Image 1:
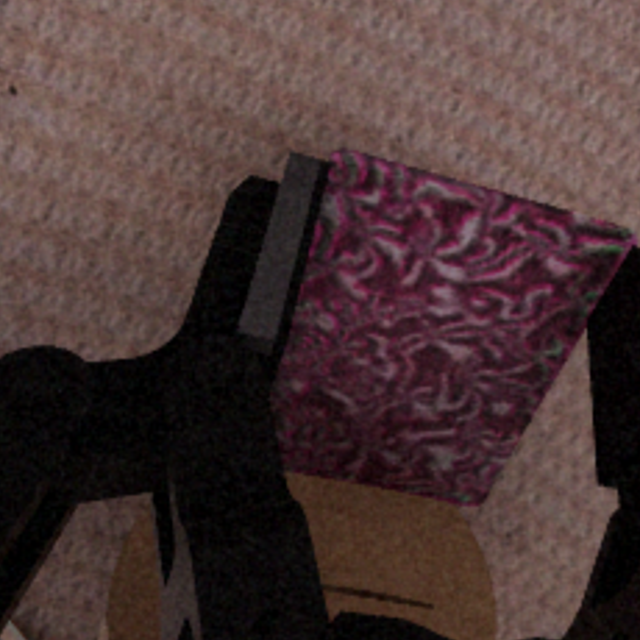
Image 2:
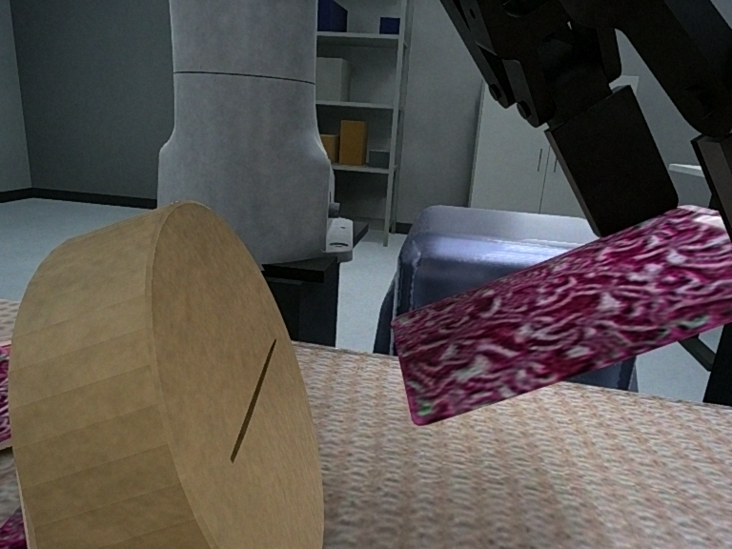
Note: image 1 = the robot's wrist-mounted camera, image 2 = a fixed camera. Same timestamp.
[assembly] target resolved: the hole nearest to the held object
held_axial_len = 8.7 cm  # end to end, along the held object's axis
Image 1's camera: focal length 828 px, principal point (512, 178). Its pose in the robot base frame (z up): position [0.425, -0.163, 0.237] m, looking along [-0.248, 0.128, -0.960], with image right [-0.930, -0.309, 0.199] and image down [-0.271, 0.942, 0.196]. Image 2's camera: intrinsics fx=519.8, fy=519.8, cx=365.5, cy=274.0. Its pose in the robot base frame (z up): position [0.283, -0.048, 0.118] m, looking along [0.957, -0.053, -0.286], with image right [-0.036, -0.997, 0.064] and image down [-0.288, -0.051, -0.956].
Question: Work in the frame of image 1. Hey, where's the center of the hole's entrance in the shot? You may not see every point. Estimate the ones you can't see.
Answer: (318, 586)

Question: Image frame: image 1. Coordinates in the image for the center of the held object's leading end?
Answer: (360, 484)

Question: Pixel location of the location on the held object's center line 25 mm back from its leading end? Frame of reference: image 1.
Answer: (392, 415)

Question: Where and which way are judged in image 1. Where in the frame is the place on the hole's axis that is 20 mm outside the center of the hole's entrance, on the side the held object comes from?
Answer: (340, 536)

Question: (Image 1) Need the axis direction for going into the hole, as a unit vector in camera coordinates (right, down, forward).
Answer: [-0.36, 0.80, 0.48]

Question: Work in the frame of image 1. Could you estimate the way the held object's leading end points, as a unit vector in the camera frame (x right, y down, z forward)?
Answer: [-0.36, 0.77, 0.52]

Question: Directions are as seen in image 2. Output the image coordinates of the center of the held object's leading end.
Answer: (399, 362)

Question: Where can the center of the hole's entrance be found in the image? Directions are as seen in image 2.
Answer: (258, 386)

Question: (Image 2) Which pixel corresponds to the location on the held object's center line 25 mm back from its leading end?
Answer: (501, 324)

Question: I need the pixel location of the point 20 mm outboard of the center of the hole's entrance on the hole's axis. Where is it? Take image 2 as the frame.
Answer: (339, 361)

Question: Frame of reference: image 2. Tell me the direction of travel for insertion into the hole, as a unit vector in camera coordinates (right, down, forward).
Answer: [-0.95, 0.31, 0.06]

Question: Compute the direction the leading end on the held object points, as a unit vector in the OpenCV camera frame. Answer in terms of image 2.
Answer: [-0.93, 0.36, 0.07]

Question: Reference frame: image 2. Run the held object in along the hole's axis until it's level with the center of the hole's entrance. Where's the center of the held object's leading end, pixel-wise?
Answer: (265, 404)

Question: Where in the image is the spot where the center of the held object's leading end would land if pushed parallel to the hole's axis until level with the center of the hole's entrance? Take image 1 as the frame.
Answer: (323, 568)

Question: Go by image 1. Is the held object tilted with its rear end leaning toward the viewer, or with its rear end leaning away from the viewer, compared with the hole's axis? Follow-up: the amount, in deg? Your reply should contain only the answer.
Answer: 3° toward

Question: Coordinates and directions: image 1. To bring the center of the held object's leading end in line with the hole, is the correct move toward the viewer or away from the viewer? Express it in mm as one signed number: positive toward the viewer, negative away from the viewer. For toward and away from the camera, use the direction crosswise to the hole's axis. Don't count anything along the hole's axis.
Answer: 4.5

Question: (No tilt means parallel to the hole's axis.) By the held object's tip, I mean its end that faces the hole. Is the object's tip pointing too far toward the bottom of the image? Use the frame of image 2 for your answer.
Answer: Yes

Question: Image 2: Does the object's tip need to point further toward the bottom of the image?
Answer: No
